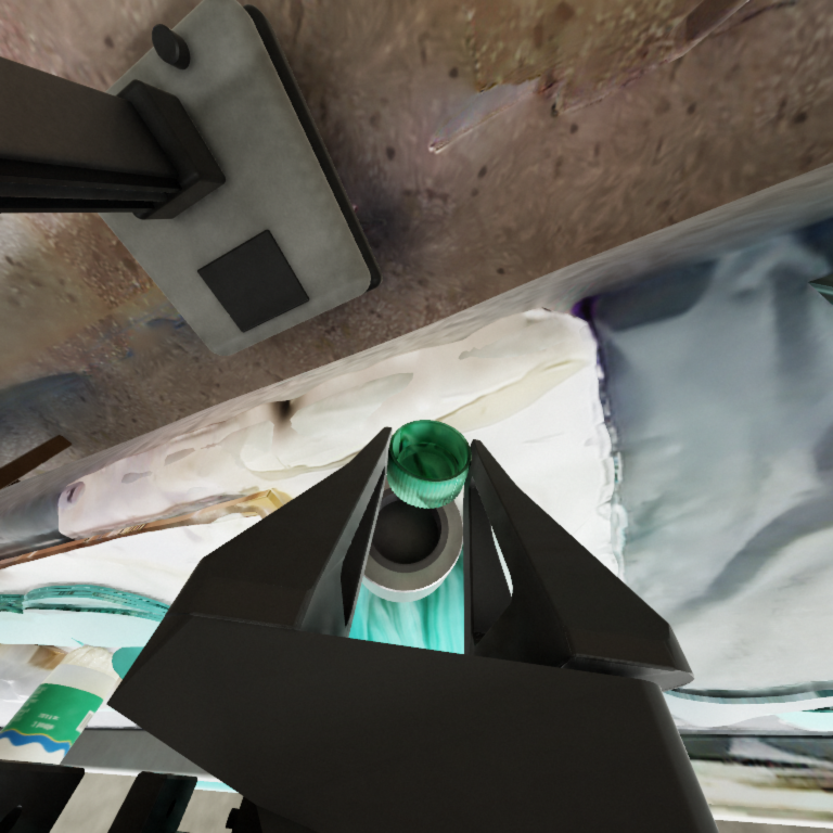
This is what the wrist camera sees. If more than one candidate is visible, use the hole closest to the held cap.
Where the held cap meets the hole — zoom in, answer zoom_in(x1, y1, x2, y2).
zoom_in(320, 400, 530, 610)
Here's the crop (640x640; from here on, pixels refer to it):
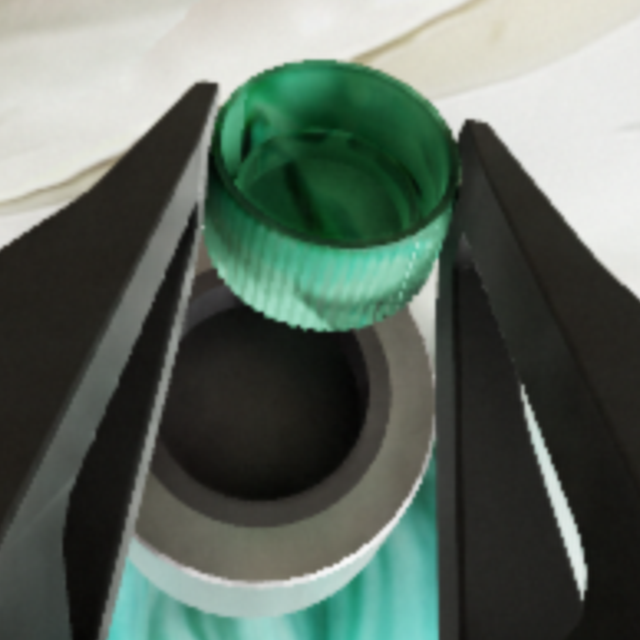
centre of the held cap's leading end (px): (319, 229)
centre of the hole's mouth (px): (260, 381)
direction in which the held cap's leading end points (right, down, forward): [-0.11, 0.74, 0.67]
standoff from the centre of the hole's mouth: 28.3 mm
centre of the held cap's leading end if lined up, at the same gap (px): (270, 303)
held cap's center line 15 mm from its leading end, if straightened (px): (331, 170)
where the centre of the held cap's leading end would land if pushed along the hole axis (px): (302, 315)

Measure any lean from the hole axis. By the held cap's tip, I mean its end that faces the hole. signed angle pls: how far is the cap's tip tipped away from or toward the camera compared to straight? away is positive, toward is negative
-9°

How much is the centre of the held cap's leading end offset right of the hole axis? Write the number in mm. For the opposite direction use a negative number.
4.6

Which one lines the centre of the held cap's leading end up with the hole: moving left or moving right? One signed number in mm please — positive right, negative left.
-4.6

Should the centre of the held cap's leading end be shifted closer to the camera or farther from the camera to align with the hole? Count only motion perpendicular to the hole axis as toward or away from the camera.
closer

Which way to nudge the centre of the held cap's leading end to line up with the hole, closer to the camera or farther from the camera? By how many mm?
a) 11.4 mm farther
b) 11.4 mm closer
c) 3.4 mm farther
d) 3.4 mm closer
b
